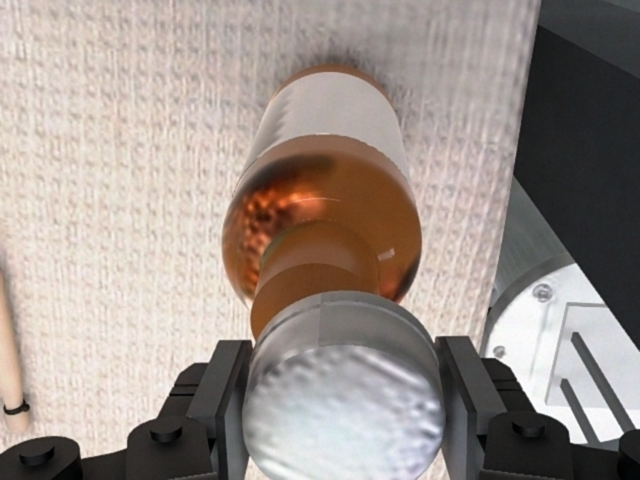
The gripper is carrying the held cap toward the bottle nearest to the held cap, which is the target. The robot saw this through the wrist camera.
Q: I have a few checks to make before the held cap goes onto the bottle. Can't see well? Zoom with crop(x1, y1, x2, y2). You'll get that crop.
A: crop(130, 120, 490, 480)
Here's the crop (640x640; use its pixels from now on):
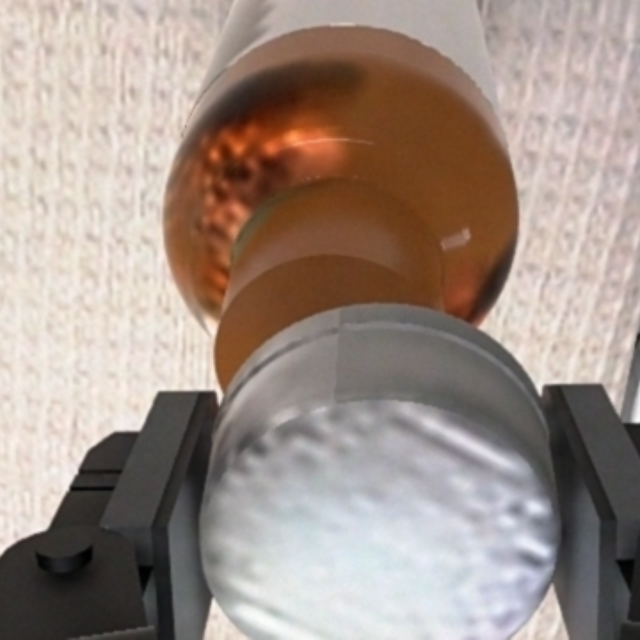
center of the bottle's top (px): (330, 359)
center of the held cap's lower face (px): (380, 449)
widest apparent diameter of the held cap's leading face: 335 px
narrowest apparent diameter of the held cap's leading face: 278 px
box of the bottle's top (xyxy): [212, 253, 447, 455]
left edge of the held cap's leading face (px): (213, 450)
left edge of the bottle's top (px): (212, 360)
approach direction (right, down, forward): [0.01, -0.42, 0.91]
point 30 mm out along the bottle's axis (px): (327, 485)
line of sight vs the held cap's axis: 35°
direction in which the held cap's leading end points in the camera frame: [0.01, -0.41, 0.91]
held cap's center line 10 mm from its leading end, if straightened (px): (382, 501)
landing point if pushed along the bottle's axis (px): (375, 323)

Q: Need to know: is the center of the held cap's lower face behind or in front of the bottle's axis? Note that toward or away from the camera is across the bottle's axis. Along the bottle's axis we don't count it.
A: in front

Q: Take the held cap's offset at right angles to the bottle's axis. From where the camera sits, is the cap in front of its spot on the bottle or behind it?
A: in front
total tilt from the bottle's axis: 1°
